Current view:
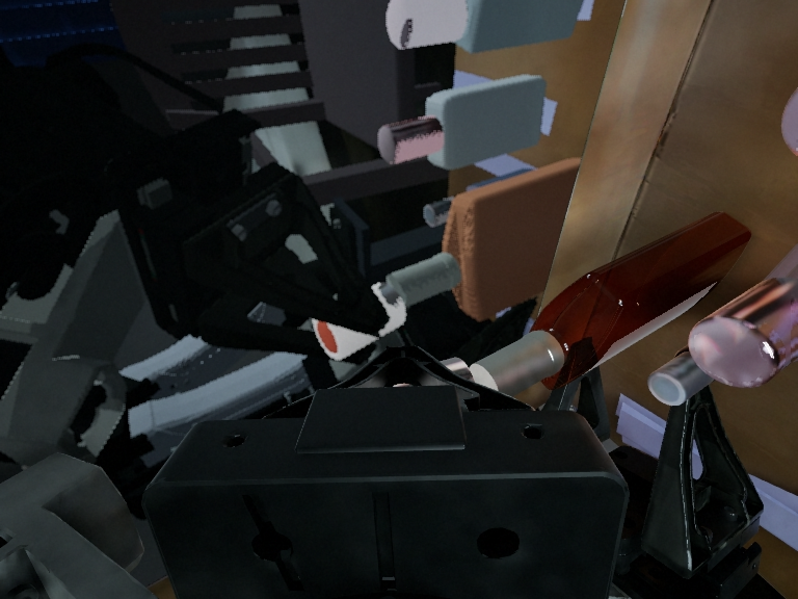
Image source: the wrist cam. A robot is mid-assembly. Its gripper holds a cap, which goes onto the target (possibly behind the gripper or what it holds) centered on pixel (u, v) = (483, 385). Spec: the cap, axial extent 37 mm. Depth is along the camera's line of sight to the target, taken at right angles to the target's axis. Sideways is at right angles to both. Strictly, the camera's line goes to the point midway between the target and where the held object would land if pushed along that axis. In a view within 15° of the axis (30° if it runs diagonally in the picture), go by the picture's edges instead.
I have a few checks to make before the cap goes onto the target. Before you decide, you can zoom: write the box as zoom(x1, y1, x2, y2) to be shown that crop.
zoom(410, 340, 520, 450)
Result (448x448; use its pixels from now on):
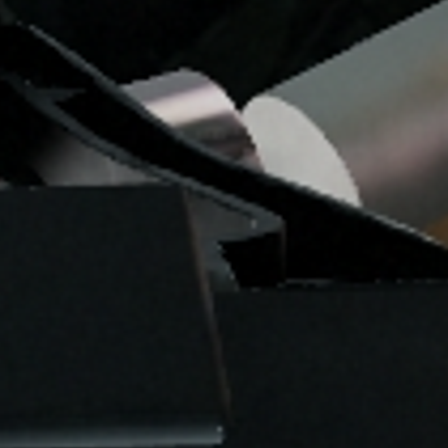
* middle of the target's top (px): (300, 184)
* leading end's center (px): (218, 185)
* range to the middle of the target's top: 16.3 cm
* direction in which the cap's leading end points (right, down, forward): [0.93, -0.20, 0.29]
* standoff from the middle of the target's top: 5.6 mm
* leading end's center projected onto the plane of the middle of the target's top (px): (265, 160)
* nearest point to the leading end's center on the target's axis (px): (253, 210)
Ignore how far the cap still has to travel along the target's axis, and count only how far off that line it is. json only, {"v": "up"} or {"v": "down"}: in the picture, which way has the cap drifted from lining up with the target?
{"v": "up"}
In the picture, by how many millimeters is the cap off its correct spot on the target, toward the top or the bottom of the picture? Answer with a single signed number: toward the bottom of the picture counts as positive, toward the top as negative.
-3.5 mm
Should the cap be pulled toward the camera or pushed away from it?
pulled
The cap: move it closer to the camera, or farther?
Closer
